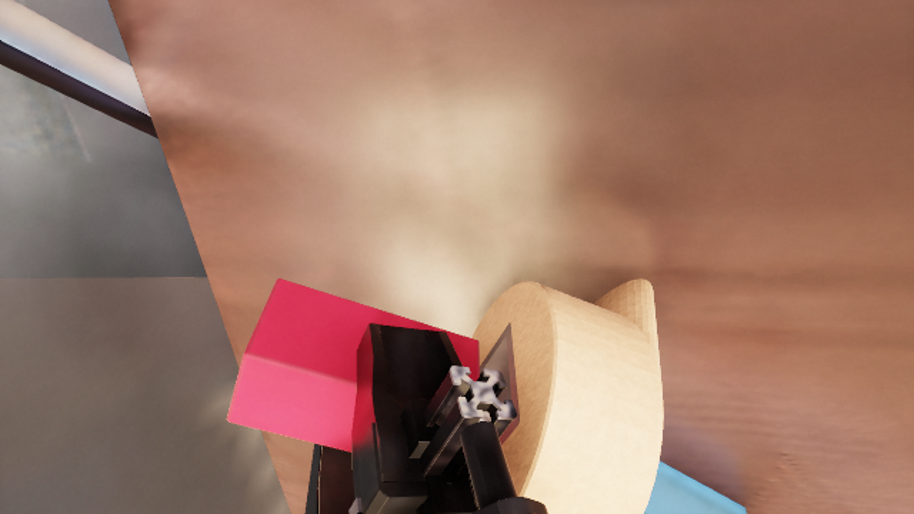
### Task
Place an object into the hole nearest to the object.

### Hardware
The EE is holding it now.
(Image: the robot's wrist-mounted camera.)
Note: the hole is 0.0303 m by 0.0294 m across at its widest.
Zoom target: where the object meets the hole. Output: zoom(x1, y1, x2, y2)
zoom(140, 64, 590, 514)
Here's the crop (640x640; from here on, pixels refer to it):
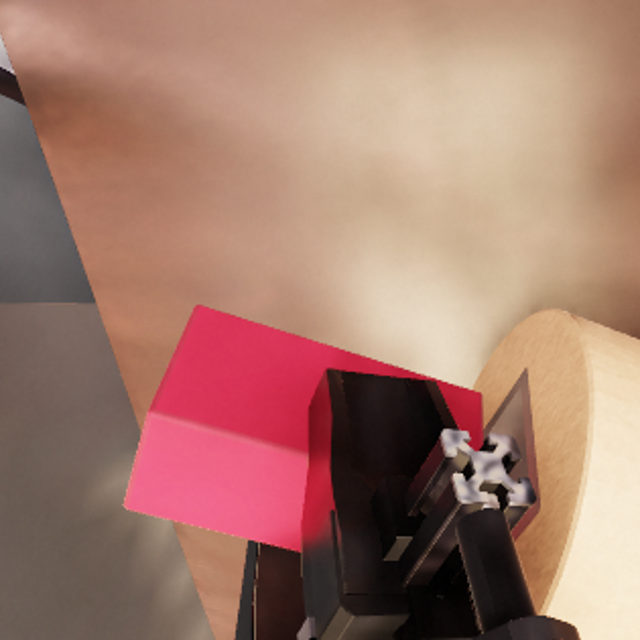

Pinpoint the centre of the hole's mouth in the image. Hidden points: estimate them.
(490, 489)

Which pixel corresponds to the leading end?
(456, 487)

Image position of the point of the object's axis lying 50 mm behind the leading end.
(213, 419)

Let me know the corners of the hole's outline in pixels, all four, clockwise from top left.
(521, 386), (531, 505), (457, 597), (458, 476)

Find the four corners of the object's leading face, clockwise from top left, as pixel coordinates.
(484, 392), (487, 506), (427, 585), (431, 472)

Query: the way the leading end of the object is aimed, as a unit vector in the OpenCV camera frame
[0.92, 0.32, 0.23]

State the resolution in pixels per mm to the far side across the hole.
1.8

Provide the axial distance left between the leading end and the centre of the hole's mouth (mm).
4.2 mm

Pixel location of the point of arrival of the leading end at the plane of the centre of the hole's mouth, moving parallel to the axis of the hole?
(475, 493)

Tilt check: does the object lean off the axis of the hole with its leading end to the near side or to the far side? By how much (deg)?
0°

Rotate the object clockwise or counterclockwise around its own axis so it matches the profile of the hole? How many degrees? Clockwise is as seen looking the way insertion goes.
Counterclockwise, 2°

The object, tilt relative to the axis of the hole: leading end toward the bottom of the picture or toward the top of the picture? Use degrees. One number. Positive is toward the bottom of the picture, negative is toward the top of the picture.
-1

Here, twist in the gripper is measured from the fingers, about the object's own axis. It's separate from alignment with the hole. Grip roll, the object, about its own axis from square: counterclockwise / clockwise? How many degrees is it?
Clockwise, 2°

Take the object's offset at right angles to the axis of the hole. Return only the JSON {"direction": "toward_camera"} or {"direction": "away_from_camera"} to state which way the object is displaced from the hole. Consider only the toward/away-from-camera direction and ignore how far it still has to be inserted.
{"direction": "away_from_camera"}

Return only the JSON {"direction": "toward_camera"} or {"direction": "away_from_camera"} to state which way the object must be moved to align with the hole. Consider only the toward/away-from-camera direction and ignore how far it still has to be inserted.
{"direction": "toward_camera"}

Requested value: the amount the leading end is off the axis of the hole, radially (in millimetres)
7.9 mm
